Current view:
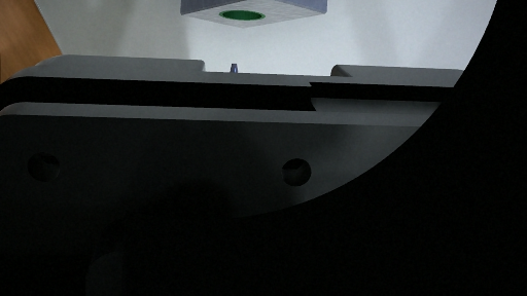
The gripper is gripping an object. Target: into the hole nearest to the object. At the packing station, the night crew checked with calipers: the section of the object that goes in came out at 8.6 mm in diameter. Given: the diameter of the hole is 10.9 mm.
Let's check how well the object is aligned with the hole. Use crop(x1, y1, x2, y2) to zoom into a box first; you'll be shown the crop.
crop(170, 0, 280, 110)
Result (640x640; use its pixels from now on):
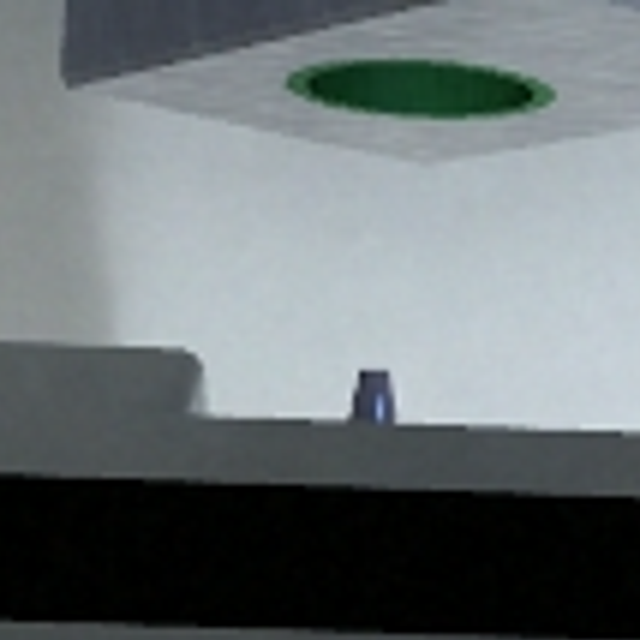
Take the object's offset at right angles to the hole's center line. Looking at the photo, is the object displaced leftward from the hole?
Yes
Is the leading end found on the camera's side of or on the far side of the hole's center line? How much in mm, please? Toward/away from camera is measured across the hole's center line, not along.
1.9 mm to the camera's side
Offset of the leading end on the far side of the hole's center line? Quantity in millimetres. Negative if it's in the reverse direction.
-1.9
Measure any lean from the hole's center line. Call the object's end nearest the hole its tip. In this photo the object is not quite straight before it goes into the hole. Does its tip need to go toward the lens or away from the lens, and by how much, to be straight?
Away from the lens, 4°
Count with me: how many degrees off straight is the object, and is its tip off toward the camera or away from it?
4 degrees, toward the camera.
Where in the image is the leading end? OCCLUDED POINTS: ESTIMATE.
x=374, y=370
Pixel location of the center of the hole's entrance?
x=420, y=90
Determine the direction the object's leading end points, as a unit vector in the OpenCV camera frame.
[0.03, -1.00, -0.07]
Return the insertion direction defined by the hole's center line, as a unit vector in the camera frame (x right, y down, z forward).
[0.04, -1.00, -0.01]
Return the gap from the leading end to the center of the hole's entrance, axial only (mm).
13.6
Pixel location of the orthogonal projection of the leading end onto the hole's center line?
x=408, y=377
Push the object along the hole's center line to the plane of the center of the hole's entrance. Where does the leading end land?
x=386, y=79
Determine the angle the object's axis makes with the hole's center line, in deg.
4
